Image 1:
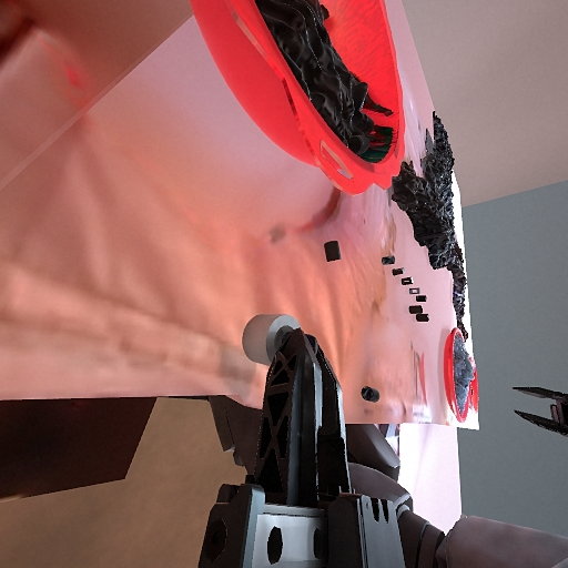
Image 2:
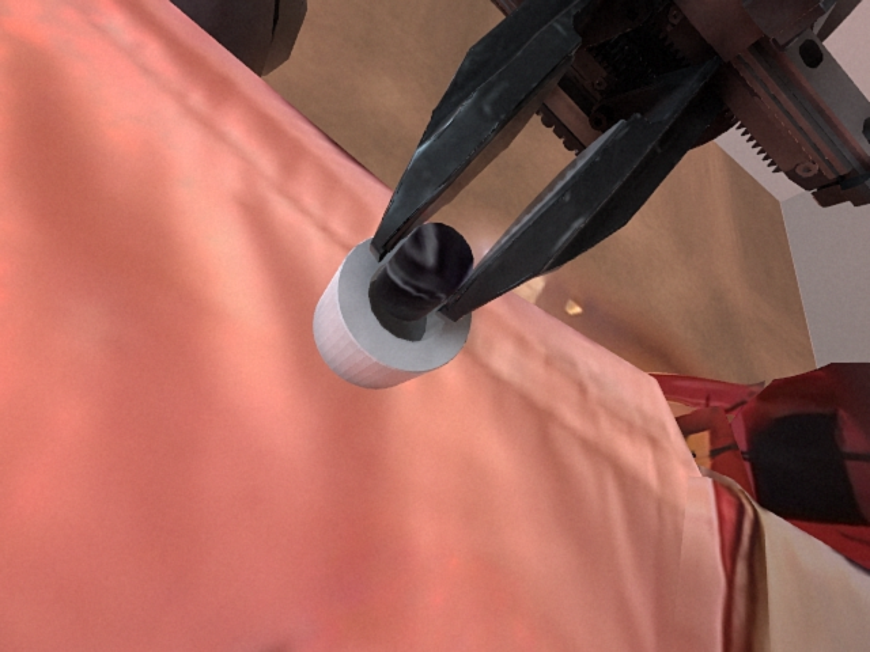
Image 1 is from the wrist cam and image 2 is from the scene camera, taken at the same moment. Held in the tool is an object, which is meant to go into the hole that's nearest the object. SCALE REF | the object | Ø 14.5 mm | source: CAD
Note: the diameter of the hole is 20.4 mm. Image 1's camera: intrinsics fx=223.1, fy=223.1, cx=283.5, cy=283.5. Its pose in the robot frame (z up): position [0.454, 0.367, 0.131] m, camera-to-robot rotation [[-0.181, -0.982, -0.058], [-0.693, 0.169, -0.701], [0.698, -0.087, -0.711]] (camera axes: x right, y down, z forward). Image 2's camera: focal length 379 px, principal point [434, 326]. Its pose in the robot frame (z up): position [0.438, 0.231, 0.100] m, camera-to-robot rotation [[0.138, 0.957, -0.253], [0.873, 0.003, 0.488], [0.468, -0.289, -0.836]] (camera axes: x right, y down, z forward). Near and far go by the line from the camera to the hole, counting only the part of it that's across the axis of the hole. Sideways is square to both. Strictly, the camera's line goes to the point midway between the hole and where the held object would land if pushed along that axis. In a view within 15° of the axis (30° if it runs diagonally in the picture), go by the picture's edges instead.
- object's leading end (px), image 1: [289, 342]
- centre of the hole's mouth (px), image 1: [285, 341]
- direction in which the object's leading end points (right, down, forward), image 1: [-0.69, 0.03, 0.72]
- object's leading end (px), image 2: [405, 291]
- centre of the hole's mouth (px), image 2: [410, 299]
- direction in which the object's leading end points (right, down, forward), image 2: [-0.48, 0.34, 0.81]
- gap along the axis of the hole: 0.0012 m
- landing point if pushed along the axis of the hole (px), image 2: [403, 293]
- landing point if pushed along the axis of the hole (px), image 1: [288, 342]
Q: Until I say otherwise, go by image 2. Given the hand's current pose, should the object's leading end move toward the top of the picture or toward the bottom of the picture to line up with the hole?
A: down
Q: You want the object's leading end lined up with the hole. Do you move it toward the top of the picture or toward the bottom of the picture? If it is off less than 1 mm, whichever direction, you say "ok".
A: down
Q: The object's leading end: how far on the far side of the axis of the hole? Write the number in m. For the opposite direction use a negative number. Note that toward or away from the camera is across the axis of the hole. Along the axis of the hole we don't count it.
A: -0.0005
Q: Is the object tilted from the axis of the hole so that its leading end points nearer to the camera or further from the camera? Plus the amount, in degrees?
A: 3° nearer
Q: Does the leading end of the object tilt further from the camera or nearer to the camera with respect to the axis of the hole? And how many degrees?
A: 3° nearer
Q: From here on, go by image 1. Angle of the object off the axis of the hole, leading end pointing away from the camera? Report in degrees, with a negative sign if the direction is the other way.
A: 0
